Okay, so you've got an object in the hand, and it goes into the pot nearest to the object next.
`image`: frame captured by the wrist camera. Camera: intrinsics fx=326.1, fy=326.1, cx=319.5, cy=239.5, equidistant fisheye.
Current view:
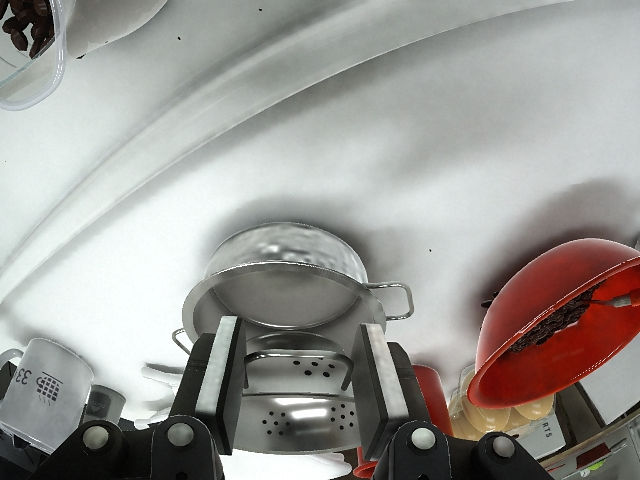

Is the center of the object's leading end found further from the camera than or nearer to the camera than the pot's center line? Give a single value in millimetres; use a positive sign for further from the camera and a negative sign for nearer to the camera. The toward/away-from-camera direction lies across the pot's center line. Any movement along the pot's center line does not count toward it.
+16
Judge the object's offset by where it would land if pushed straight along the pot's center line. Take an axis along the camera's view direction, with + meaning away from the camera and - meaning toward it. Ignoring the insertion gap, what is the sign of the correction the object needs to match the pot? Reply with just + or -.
-
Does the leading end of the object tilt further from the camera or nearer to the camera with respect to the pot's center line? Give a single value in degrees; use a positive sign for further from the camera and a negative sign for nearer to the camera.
-2
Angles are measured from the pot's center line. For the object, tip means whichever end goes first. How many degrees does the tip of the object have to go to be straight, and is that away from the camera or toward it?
2°, away from the camera
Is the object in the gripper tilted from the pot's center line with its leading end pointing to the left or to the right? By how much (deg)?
left, 1 degree
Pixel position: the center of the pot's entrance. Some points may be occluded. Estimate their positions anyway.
[283, 336]
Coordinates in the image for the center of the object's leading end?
[291, 360]
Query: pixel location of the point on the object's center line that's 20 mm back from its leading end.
[291, 395]
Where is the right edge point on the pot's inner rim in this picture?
[374, 338]
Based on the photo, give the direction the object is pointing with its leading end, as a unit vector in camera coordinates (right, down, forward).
[-0.05, -0.65, 0.76]
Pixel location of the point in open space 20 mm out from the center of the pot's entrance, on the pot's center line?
[281, 372]
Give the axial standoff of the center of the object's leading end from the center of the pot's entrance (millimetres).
4 mm
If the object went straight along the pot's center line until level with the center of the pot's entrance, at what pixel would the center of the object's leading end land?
[291, 354]
